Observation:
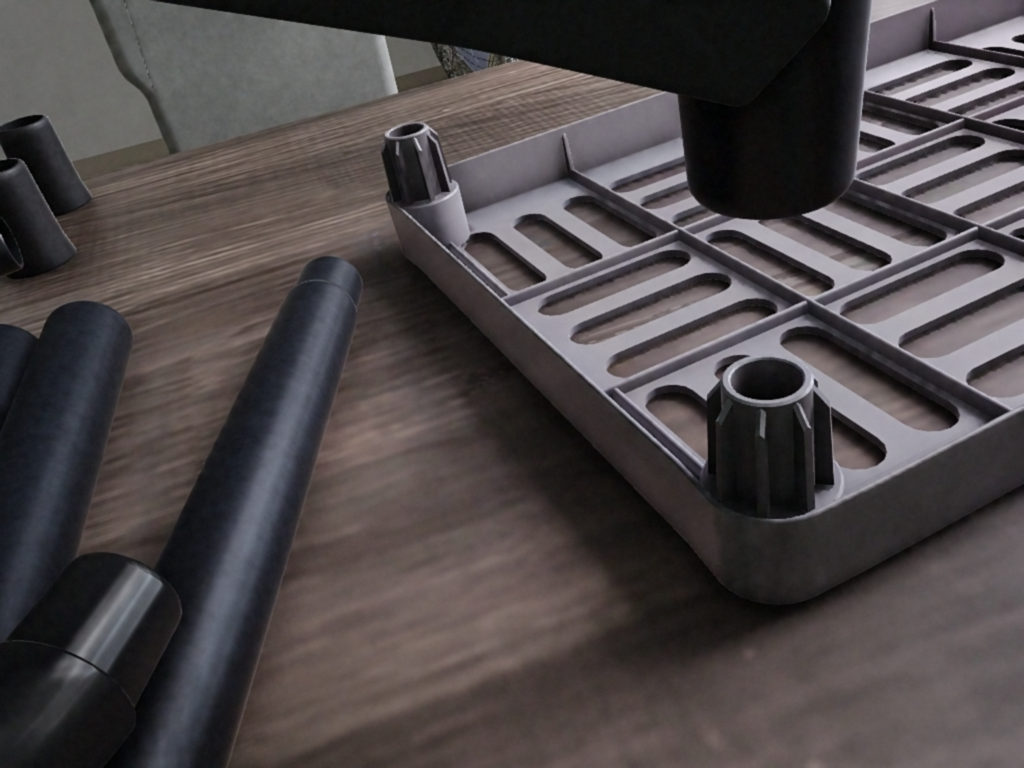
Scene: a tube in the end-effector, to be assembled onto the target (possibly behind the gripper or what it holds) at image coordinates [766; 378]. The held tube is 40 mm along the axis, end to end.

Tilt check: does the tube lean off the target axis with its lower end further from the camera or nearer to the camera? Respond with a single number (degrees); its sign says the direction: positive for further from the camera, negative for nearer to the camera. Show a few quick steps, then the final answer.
If it were straight, the tube would be seen about 66° from end-on
It's seen about 63° from end-on
Its back end leans 66 - 63 = 3° nearer to the camera, so its lower end points further from the camera
So: 3
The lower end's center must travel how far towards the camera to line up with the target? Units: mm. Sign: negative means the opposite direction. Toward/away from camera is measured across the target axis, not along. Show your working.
Lower end at [769, 184], target at [766, 378]
Gap along the axis ≈ 31.7 mm
Pushed straight on, it lands at [772, 368]
Its miss has a component of 9.5 px further from the camera
Scale that way ≈ 3.59 px/mm
Offset = 9.5 / 3.59 = 2.6 mm
So: 2.6
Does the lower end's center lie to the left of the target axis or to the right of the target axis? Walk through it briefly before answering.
Lower end at [769, 184], target at [766, 378]
Gap along the axis ≈ 31.7 mm
Pushed straight on, it lands at [772, 368]
Its miss has a component of 5.4 px to the right
Scale that way ≈ 6.5 px/mm
Offset = 5.4 / 6.5 = 0.8 mm
So: right
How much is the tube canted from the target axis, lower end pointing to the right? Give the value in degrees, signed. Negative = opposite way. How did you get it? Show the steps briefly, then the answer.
Lower end at [769, 184]
10 mm back along its center line: [768, 116]
If it were straight, that would be at [768, 115]
The difference has a component of 0.1 px to the right
At about 7.76 px/mm, that's 0.1 / 7.76 = 0.0 mm
Its back end leans asin(0.0 / 10) = 0° that way
So: 0
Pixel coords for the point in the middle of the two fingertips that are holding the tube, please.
[766, 33]
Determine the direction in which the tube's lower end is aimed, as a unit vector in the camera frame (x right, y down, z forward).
[0.18, 0.78, 0.60]
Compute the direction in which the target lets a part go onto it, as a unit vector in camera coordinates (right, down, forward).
[0.17, 0.81, 0.56]
